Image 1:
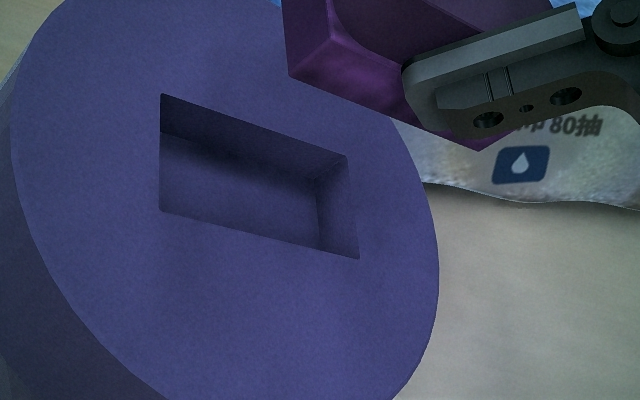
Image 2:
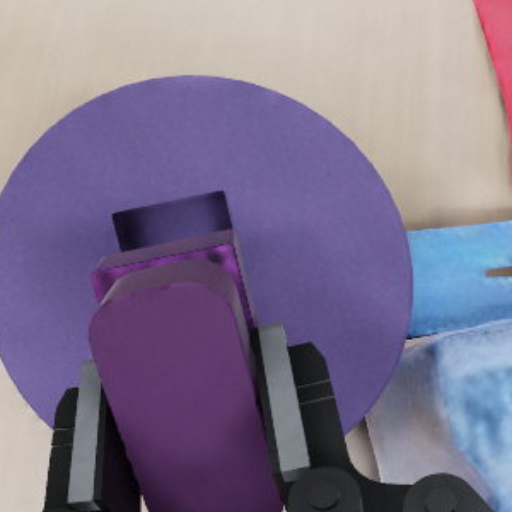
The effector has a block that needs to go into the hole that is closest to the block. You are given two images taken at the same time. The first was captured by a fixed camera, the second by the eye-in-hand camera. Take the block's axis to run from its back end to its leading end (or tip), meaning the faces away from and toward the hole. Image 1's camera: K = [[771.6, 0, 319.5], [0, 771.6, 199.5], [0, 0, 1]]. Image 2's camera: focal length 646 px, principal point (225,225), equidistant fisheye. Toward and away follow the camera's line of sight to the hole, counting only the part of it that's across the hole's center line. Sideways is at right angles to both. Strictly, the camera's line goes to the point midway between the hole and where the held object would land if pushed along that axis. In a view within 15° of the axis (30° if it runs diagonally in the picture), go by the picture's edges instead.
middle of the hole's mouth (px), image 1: (265,180)
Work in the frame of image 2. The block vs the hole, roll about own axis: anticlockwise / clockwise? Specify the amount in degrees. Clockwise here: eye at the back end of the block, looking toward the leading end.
anticlockwise, 1 degree
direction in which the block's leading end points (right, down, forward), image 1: [-0.63, 0.41, 0.66]
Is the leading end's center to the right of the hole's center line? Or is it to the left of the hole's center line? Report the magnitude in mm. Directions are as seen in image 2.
right, 6.0 mm
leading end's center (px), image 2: (200,363)
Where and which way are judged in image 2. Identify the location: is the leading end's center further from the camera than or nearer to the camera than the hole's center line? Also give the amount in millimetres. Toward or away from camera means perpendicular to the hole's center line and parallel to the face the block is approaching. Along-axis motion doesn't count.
nearer, 3.3 mm
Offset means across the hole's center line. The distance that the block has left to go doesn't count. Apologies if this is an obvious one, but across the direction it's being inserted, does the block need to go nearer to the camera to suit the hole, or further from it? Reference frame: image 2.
further
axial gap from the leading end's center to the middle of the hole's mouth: 51.2 mm
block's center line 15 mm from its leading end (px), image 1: (427,31)
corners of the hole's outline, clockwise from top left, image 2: (111,213), (224,188), (268,386), (163,405)
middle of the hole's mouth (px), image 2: (192,303)
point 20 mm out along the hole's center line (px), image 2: (186,325)
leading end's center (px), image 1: (383,65)
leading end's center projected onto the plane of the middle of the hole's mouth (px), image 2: (212,298)
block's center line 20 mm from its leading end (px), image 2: (194,401)
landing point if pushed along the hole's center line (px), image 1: (262,158)
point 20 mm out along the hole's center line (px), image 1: (308,148)
